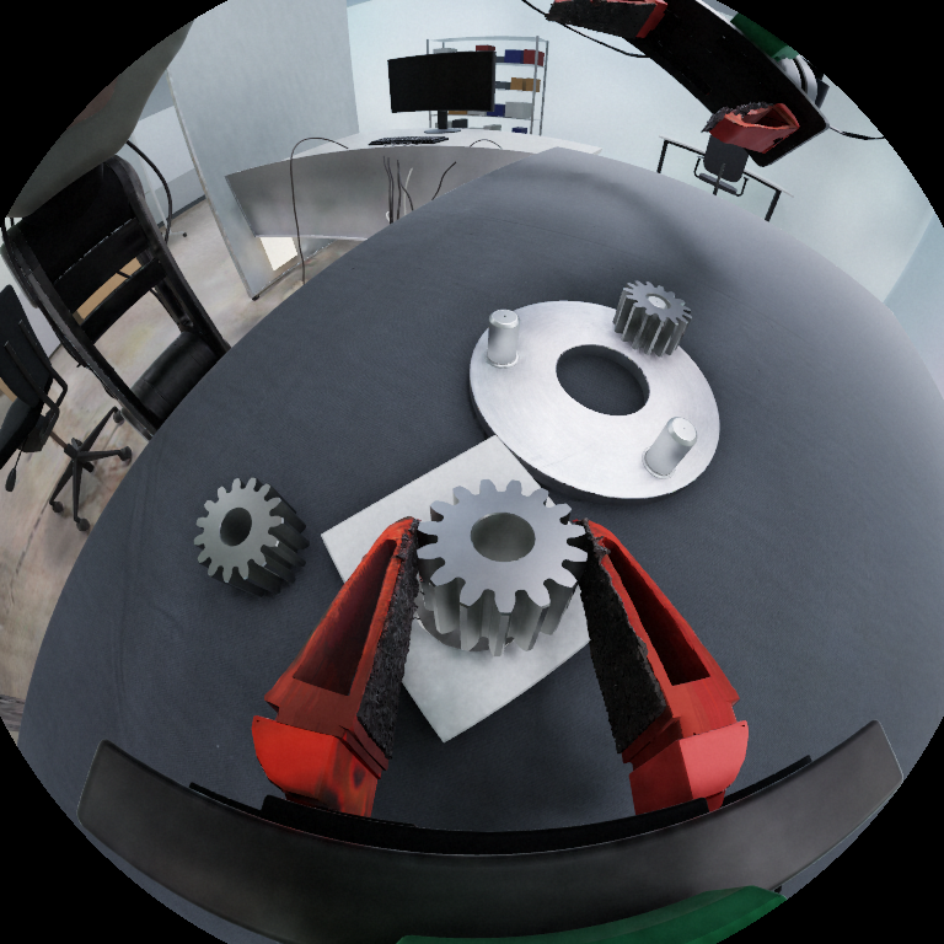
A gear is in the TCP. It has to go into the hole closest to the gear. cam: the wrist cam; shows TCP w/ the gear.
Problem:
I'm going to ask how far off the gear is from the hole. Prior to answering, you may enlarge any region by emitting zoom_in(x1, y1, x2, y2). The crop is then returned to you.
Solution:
zoom_in(370, 440, 710, 780)
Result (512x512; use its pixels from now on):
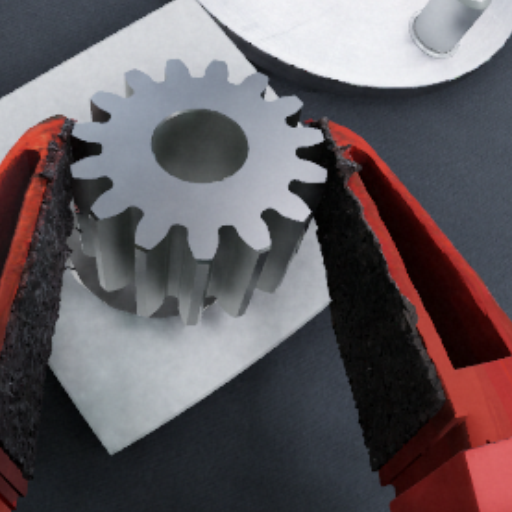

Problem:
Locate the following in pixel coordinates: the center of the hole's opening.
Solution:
x=160, y=211

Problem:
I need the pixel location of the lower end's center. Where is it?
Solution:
x=189, y=226

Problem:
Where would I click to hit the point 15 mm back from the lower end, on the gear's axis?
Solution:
x=195, y=181

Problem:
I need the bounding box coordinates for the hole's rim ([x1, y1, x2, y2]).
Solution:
[54, 114, 266, 318]

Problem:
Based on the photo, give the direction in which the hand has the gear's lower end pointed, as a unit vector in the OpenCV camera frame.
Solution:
[-0.01, 0.76, 0.65]

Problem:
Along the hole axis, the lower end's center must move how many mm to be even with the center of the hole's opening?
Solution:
Can't tell exactly when looking along the axis: probably 0 to 10 mm. A side view would help.

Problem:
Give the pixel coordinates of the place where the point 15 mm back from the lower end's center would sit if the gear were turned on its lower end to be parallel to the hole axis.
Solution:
x=195, y=208

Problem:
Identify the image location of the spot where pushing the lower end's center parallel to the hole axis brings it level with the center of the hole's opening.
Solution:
x=187, y=232

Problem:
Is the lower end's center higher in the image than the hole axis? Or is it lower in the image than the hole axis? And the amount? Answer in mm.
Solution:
4.7 mm lower

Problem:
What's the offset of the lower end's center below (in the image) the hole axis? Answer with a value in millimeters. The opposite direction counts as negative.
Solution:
4.7

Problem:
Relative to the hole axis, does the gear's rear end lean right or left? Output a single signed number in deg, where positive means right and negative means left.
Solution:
1

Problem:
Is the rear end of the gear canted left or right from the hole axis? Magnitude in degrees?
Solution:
1° right

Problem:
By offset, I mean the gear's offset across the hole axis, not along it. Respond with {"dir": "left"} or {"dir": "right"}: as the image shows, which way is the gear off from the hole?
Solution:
{"dir": "right"}

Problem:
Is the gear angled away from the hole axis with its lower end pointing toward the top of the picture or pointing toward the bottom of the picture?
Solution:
down
